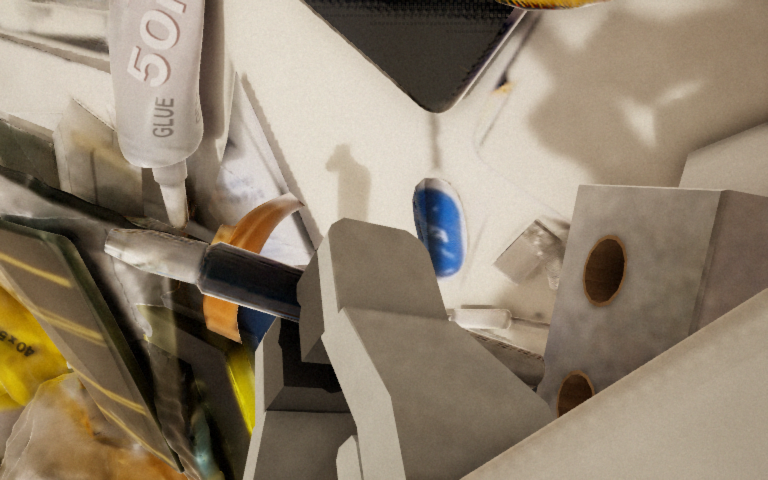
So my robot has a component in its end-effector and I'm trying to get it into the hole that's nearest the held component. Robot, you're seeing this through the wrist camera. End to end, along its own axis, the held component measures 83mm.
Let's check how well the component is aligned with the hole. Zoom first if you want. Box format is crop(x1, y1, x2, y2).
crop(440, 250, 670, 480)
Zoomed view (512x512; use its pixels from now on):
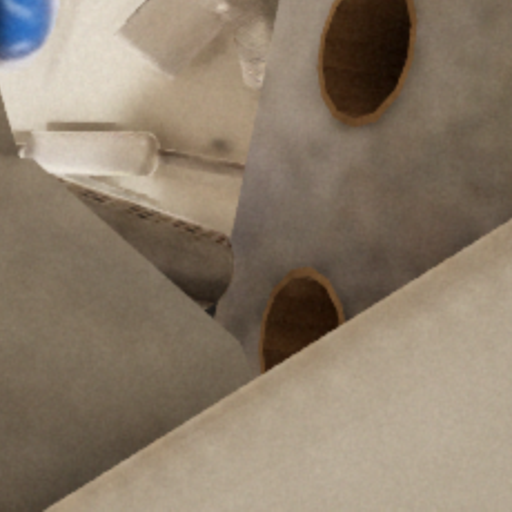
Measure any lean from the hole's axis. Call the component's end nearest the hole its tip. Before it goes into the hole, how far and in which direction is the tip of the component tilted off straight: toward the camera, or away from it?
11° away from the camera
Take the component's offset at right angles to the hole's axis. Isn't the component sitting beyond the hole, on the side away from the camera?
Yes
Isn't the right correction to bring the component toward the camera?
Yes
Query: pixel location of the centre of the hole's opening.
(300, 345)
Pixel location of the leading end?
(214, 272)
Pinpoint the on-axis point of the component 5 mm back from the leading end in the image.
(170, 258)
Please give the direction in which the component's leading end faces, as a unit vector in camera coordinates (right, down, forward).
[0.90, 0.33, 0.30]
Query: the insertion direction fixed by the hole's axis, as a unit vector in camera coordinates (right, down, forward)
[0.98, 0.15, 0.16]
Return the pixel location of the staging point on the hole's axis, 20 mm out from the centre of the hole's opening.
(85, 323)
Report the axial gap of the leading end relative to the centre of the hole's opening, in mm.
6.2 mm
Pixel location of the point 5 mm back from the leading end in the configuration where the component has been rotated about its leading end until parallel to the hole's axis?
(163, 266)
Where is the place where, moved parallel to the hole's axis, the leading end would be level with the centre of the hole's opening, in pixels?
(277, 279)
